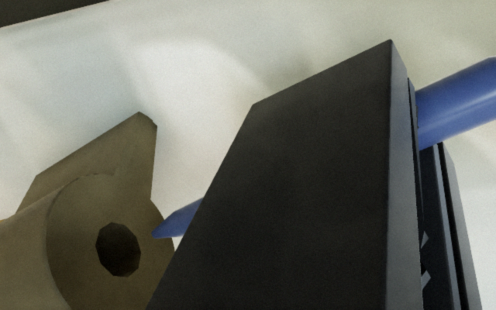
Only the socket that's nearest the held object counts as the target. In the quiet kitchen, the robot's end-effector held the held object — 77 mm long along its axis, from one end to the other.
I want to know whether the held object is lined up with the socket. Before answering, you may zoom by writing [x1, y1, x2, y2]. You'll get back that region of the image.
[60, 160, 210, 310]
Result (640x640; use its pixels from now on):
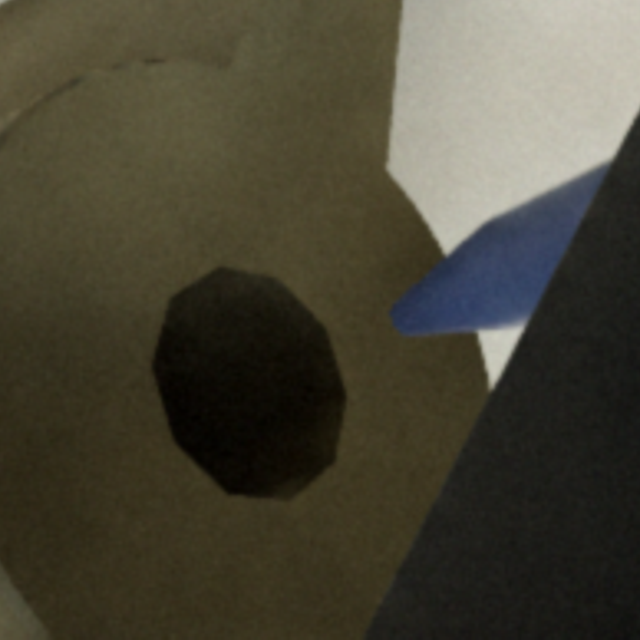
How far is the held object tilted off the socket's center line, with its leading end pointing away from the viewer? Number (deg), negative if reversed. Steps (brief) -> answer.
Leading end at (403,318)
10 mm back along its center line: (551,254)
If it were straight, that would be at (543,257)
The difference has a component of 9.4 px away from the viewer
At about 12.34 px/mm, that's 9.4 / 12.34 = 0.8 mm
Its rear end leans asin(0.8 / 10) = 5° that way, so its leading end points toward the viewer
Final answer: -5
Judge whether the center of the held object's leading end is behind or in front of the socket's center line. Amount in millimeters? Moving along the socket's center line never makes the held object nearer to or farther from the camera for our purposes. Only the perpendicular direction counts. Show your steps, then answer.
Leading end at (403,318), socket at (254,382)
Gap along the axis ≈ 5.5 mm
Pushed straight in, it lands at (332,349)
Its miss has a component of 84.8 px away from the viewer
Scale that way ≈ 14.13 px/mm
Offset = 84.8 / 14.13 = 6.0 mm
Final answer: behind, 6.0 mm
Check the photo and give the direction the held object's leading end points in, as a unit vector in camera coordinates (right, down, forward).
[-0.83, 0.39, 0.40]
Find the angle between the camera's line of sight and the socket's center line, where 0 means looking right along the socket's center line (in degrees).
44 degrees
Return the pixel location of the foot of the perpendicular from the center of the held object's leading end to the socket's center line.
(326,350)
